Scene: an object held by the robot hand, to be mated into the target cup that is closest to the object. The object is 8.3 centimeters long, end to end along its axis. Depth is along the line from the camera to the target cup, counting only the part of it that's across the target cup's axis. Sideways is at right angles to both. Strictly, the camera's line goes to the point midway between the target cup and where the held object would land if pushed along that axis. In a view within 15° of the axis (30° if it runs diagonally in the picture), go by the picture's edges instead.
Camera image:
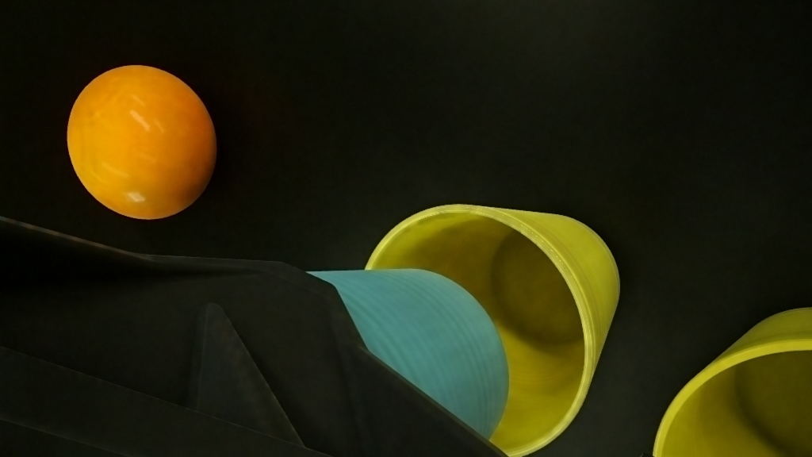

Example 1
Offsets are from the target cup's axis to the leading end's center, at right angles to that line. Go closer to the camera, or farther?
Closer.
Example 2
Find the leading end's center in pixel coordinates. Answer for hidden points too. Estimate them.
x=421, y=363
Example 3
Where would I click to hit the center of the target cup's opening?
x=462, y=334
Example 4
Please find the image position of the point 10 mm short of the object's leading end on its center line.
x=403, y=373
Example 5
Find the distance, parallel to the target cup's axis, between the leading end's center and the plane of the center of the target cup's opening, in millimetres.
15.0 mm
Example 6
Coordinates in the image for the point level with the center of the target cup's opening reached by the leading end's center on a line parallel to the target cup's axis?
x=445, y=348
